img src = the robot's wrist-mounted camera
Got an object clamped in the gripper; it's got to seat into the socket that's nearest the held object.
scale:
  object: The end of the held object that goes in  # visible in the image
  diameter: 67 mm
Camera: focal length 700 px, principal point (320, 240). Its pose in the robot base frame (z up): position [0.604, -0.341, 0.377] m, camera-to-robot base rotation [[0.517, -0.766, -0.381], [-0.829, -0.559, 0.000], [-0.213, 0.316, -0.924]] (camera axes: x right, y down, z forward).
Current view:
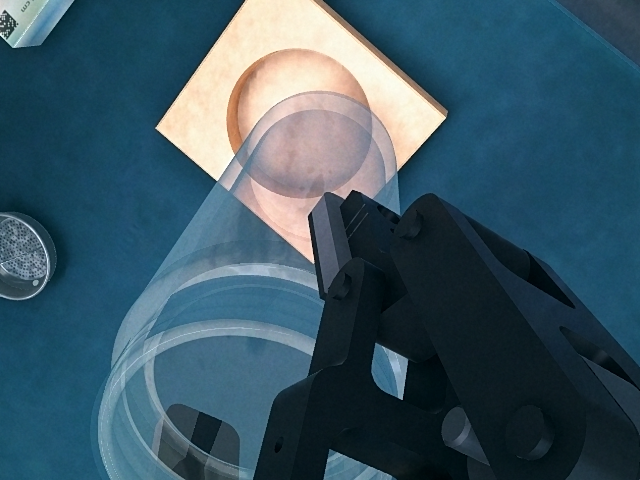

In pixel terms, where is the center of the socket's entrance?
(297, 125)
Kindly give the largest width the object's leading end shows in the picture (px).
149 px
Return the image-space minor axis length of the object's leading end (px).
142 px
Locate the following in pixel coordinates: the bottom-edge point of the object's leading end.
(321, 233)
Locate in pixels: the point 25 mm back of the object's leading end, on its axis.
(315, 182)
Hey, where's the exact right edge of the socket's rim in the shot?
(372, 128)
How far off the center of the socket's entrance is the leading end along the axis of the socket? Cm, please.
1.5 cm
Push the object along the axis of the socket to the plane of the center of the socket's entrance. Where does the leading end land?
(327, 157)
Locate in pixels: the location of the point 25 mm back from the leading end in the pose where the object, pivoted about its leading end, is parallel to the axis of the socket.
(307, 178)
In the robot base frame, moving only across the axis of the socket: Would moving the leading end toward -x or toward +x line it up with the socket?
+x
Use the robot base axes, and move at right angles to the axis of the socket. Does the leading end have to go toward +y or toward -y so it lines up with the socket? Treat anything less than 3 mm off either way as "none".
+y
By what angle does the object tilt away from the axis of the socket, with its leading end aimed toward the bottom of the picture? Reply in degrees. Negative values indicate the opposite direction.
-4
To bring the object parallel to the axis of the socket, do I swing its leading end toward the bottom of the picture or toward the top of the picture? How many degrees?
down, 4°
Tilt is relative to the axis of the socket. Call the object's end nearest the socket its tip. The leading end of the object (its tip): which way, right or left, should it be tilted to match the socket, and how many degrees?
Right, 8°
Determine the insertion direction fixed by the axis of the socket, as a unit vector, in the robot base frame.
[0.00, 0.00, -1.00]
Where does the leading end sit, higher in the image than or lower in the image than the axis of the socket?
lower
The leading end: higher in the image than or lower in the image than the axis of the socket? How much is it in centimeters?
lower, 1.4 cm
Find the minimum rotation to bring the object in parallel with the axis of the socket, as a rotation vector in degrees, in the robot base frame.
[-9, 0, 0]
